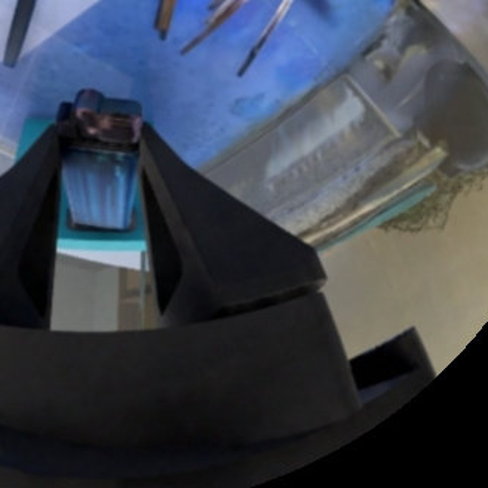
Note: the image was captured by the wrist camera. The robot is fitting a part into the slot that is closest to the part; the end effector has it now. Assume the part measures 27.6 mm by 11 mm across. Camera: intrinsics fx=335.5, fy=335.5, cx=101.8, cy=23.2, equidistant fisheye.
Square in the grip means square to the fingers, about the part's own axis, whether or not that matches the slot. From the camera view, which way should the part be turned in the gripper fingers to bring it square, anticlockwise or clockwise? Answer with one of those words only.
anticlockwise

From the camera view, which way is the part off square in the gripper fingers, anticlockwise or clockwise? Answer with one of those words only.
clockwise

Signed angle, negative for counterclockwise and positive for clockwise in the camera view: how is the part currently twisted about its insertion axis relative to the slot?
6.9°

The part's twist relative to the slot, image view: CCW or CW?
CW
